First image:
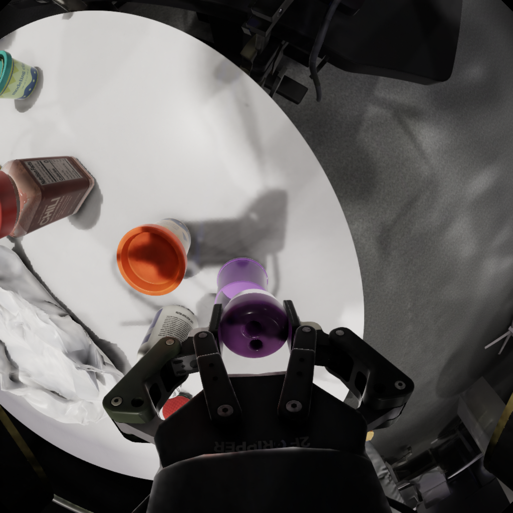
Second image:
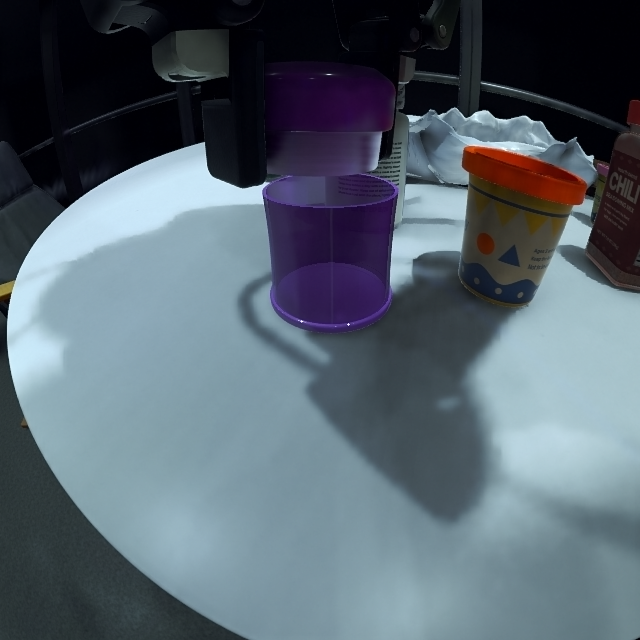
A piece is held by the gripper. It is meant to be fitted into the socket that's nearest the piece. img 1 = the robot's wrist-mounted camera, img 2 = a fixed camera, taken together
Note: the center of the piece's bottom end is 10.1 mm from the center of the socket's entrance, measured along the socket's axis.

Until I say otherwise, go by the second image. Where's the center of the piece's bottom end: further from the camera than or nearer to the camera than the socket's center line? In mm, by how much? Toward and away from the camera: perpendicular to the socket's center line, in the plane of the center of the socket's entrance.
4.8 mm nearer
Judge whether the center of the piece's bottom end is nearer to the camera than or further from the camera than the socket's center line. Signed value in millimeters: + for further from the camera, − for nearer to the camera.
-4.8
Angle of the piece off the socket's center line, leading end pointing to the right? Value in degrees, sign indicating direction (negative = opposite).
-3
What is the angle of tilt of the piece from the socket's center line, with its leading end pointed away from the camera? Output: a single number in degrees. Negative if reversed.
2
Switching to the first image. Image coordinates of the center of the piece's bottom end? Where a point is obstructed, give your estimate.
(253, 313)
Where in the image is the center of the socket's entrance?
(242, 306)
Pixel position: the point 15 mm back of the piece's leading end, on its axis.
(254, 324)
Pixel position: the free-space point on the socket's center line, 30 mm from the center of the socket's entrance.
(243, 330)
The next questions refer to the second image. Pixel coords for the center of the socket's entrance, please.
(330, 186)
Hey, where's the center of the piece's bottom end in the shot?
(310, 159)
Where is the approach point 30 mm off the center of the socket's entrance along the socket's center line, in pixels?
(328, 93)
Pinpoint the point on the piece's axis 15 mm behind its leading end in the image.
(311, 110)
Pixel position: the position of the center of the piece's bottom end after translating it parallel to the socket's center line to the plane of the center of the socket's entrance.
(311, 190)
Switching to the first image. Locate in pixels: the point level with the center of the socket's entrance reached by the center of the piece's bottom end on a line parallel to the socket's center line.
(253, 305)
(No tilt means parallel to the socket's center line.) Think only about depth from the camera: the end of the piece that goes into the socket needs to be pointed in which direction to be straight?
Toward the camera
